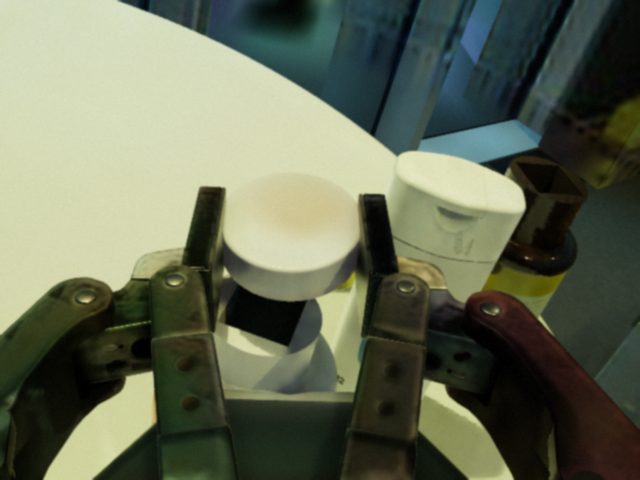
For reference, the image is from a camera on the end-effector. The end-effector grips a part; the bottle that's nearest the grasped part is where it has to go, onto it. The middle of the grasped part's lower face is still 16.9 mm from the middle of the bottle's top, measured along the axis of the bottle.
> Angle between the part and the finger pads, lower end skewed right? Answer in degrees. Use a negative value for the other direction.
1
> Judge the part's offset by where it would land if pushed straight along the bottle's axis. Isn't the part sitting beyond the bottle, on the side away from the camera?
Yes
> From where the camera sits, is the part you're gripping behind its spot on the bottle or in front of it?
Behind
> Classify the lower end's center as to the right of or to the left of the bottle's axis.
right
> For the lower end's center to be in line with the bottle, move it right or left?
left
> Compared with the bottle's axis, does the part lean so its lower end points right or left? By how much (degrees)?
10° right
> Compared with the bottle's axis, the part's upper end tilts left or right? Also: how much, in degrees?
10° left
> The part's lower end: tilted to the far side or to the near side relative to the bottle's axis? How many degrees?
8° to the far side
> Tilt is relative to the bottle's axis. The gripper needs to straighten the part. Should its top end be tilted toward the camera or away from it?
away
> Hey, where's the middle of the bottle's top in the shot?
(264, 309)
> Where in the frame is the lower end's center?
(291, 248)
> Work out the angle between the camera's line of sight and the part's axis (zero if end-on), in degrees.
44
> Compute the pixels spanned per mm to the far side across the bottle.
2.4
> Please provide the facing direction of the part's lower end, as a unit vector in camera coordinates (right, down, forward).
[-0.04, 0.70, 0.71]
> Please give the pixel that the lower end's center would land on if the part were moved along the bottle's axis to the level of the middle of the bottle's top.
(279, 290)
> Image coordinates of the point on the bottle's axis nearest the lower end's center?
(275, 266)
